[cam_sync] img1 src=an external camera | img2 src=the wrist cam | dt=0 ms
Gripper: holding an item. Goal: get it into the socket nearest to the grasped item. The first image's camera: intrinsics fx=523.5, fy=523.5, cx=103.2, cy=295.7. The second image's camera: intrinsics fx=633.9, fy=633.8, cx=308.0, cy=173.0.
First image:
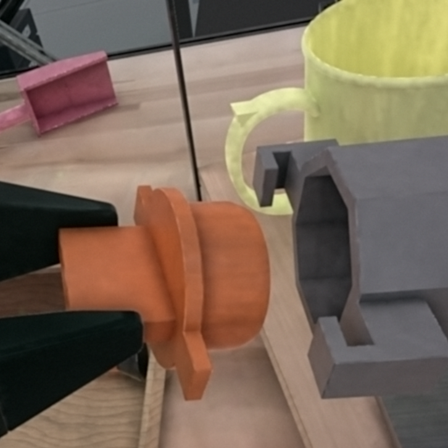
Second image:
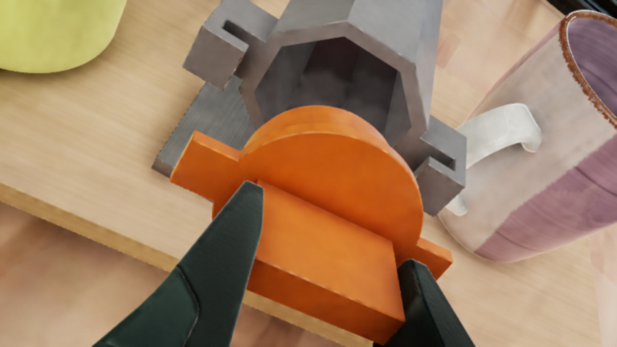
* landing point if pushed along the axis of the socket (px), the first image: (319, 268)
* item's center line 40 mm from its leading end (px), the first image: (88, 283)

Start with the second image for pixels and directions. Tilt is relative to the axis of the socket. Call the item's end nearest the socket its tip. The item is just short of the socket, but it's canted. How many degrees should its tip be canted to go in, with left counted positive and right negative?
-10°

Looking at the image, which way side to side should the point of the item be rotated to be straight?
Right

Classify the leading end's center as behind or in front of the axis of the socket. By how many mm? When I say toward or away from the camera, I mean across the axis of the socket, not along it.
behind, 4.6 mm

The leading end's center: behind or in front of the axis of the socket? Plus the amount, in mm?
behind, 4.6 mm
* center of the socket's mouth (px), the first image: (319, 250)
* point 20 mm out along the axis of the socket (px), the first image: (240, 256)
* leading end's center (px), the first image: (239, 274)
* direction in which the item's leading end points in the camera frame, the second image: [0.00, -0.55, 0.84]
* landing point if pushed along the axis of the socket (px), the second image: (331, 124)
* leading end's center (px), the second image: (316, 169)
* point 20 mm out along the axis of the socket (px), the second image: (316, 153)
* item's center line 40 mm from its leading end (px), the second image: (318, 280)

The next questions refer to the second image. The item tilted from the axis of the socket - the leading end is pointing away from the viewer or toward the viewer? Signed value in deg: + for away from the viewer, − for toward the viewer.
8

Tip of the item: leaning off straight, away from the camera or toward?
Away
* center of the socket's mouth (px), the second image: (331, 109)

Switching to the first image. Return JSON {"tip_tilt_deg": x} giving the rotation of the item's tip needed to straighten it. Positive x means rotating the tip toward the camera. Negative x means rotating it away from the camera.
{"tip_tilt_deg": 13}

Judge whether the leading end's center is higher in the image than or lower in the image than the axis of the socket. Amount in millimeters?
lower, 4.6 mm

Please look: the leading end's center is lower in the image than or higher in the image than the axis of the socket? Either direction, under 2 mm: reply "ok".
lower

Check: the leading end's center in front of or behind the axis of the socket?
behind

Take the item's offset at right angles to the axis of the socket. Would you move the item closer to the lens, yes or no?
Yes
